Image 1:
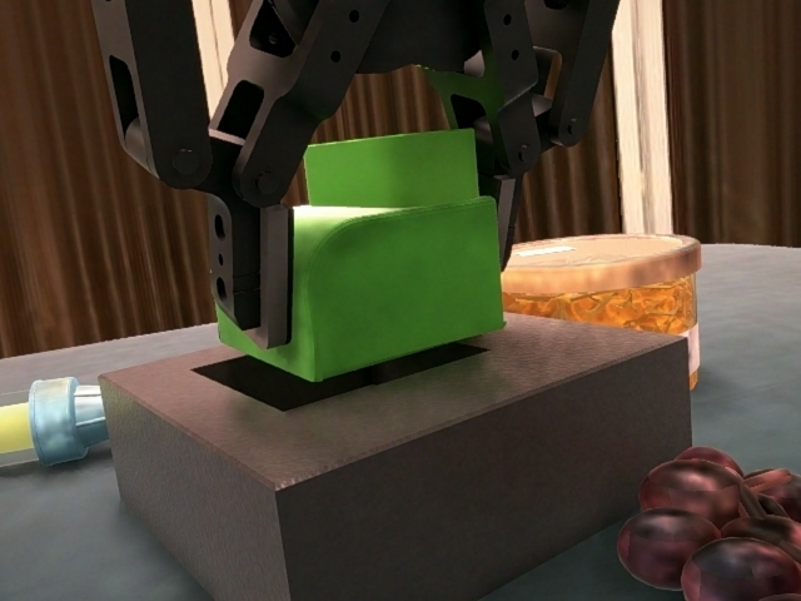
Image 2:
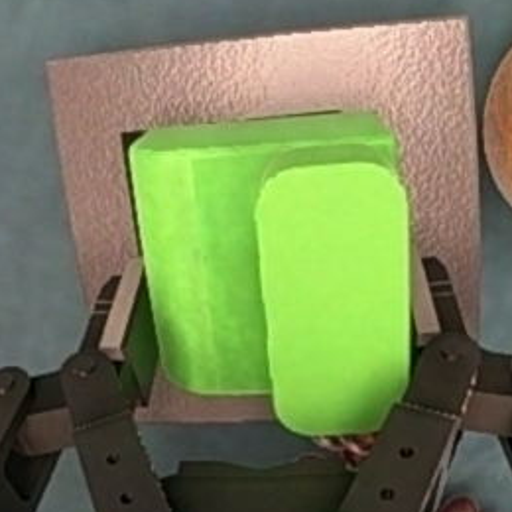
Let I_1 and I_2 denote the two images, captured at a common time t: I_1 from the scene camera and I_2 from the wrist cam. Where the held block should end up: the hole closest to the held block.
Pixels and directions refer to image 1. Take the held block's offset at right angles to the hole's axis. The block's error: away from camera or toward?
Away from the camera.
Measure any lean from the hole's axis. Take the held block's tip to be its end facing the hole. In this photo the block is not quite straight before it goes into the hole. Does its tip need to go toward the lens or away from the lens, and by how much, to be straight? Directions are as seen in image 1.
Toward the lens, 1.7°
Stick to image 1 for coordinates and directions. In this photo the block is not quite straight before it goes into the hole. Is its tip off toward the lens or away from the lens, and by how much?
Away from the lens, 1.7°
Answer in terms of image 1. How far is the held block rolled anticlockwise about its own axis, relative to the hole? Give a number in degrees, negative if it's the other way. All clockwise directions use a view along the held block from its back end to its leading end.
-1.2
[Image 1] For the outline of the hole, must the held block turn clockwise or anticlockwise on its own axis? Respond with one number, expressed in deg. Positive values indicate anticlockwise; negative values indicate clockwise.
1.2
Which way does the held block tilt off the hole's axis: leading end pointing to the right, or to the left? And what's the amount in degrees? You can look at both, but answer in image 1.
0.6 degrees left
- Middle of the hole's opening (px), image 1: (334, 360)
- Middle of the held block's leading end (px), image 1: (357, 335)
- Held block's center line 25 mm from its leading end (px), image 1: (348, 252)
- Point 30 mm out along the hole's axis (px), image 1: (321, 258)
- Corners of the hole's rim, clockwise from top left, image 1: (188, 369), (366, 324), (492, 349), (286, 413)
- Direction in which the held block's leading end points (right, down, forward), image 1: [0.09, 0.97, 0.20]
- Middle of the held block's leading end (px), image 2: (272, 227)
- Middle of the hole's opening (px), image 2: (241, 229)
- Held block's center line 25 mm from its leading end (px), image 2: (267, 260)
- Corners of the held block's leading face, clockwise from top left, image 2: (150, 127), (377, 109), (385, 318), (179, 329)
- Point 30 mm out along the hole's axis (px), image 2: (229, 265)
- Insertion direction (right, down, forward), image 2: [0.06, -0.16, 0.98]
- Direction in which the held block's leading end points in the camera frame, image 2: [0.06, -0.19, 0.98]
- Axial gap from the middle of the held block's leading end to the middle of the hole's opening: 5.1 mm
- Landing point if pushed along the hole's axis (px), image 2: (273, 222)
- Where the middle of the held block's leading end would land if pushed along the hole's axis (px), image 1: (359, 351)
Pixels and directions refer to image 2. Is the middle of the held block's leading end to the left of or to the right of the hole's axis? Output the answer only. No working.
Right
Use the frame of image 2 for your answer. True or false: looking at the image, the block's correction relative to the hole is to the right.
False
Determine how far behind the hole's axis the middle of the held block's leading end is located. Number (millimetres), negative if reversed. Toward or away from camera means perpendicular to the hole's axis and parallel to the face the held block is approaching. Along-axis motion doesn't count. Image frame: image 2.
-4.5
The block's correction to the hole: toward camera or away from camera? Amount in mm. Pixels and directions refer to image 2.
Away from camera, 4.5 mm.
